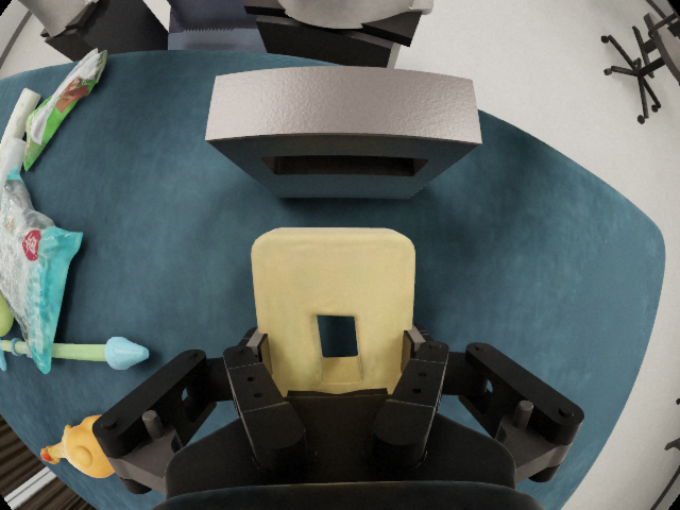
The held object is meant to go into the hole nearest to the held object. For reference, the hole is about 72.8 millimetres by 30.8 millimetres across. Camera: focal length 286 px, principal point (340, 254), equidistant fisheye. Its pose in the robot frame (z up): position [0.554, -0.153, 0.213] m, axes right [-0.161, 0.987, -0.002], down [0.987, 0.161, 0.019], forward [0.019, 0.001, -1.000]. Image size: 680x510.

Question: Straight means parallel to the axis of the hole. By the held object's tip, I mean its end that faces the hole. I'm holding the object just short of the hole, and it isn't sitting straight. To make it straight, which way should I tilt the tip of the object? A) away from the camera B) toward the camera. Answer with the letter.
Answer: A

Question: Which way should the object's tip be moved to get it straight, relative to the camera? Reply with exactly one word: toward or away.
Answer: away

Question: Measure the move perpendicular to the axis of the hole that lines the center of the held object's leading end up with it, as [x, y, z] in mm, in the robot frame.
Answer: [-0.7, 4.8, 2.5]

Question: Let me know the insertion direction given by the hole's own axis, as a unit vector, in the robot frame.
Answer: [-0.99, -0.15, 0.00]

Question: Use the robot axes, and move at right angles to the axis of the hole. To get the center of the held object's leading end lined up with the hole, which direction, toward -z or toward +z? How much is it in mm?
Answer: +z, 2.5 mm

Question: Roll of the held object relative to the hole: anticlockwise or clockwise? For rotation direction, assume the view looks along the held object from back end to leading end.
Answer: Clockwise

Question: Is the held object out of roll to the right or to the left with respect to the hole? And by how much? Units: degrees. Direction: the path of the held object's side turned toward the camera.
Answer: Right, 2 degrees

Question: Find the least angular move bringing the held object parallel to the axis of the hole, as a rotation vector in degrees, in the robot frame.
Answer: [1, -9, 0]

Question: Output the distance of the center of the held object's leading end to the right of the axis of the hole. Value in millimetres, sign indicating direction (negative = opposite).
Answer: -4.8

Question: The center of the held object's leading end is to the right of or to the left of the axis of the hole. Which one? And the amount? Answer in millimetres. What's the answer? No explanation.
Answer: Left, 4.8 mm

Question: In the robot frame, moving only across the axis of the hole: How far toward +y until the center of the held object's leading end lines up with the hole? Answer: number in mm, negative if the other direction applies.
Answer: 4.8

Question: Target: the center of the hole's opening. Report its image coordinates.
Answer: (344, 165)

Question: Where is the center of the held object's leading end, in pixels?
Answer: (333, 230)

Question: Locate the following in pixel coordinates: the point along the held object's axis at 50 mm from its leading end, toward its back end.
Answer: (333, 329)

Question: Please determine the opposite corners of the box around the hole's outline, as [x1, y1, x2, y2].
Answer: [259, 157, 430, 176]

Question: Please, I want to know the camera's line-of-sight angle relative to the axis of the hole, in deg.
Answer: 73 degrees

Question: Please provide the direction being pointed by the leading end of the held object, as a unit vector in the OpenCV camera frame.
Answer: [0.01, -0.98, -0.18]

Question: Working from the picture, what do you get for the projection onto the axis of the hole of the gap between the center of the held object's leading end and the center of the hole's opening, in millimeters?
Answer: 30.0 mm

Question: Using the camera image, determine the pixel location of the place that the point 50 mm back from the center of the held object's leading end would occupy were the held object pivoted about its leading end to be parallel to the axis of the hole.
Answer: (332, 335)

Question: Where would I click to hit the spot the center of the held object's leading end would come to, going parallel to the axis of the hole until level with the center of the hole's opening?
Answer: (334, 167)
